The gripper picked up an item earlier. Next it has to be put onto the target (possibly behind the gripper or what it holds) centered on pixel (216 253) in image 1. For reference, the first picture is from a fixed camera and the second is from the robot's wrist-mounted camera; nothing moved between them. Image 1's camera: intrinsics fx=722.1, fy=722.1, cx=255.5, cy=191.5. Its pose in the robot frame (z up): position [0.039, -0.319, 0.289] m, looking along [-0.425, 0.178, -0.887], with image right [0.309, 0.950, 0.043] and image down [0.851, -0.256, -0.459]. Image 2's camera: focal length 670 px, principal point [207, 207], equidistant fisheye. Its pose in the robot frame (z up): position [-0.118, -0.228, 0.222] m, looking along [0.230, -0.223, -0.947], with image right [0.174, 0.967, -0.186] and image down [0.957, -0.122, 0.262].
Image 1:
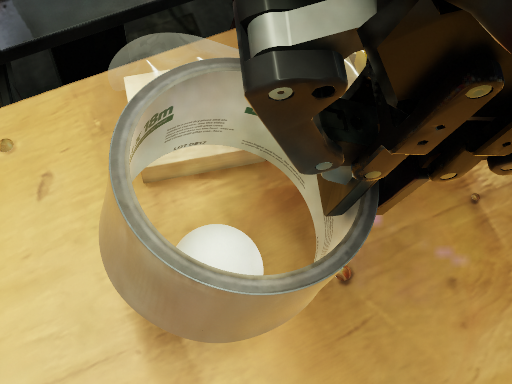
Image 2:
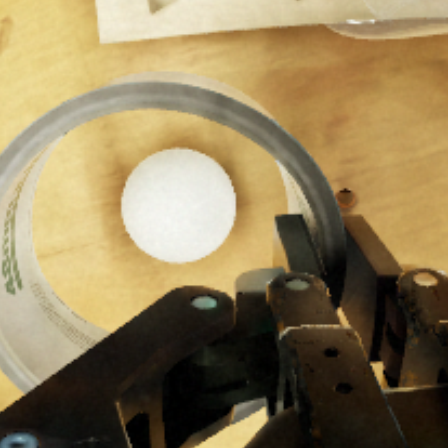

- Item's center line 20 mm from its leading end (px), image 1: [228, 203]
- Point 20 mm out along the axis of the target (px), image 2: [148, 240]
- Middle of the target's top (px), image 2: [165, 221]
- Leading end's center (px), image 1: [217, 228]
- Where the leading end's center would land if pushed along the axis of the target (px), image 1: [217, 243]
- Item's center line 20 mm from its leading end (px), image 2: [153, 239]
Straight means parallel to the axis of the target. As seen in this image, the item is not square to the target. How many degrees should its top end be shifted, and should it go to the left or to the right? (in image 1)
12 degrees, to the left
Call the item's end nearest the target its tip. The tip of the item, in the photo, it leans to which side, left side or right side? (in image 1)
left
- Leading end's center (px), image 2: [156, 220]
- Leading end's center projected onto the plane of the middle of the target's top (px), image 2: [168, 208]
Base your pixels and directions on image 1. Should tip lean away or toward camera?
away
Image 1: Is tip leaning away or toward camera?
toward
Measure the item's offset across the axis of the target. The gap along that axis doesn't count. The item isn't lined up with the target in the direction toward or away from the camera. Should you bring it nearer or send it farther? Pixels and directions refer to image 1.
Nearer
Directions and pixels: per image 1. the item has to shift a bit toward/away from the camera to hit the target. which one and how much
toward, 5 mm
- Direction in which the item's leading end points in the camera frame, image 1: [-0.24, 0.49, 0.84]
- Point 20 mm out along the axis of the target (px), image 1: [215, 233]
